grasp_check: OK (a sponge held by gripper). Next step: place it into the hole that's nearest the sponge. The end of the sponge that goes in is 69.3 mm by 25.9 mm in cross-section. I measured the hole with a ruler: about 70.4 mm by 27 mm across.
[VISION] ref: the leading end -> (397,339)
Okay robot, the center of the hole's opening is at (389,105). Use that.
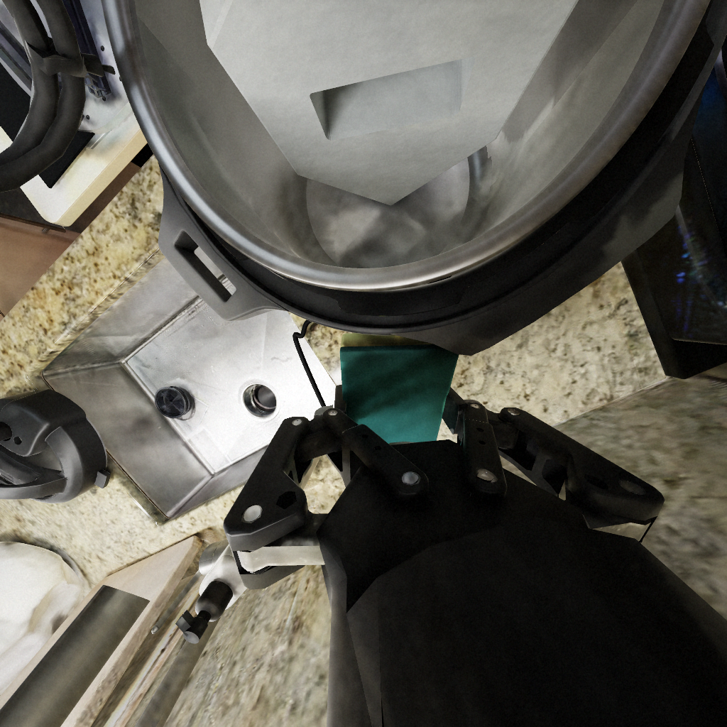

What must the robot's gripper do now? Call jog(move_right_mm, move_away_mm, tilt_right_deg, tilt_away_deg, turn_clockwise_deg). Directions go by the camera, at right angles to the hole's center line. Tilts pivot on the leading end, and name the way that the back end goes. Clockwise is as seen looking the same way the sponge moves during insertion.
jog(-0.1, -0.4, 6, -19, -10)
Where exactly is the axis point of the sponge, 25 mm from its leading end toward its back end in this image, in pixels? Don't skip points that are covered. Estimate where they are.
(394,373)
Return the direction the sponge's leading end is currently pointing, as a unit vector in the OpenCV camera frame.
[-0.01, -0.85, -0.53]
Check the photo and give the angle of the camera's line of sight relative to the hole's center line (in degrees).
53°
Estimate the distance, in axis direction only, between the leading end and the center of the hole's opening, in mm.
112.6 mm
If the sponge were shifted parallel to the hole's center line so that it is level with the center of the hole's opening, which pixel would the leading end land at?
(389,106)
